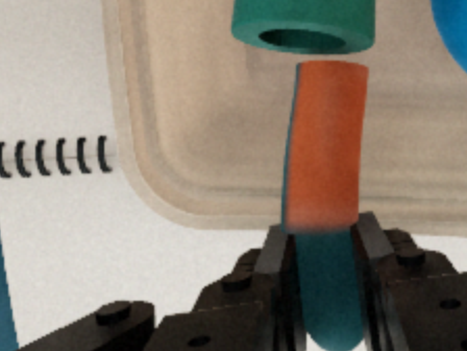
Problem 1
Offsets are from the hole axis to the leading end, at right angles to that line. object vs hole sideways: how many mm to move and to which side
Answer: 8 mm, left
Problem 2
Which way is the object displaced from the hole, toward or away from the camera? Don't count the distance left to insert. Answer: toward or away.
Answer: away
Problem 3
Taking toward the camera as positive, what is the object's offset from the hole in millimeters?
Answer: -13 mm
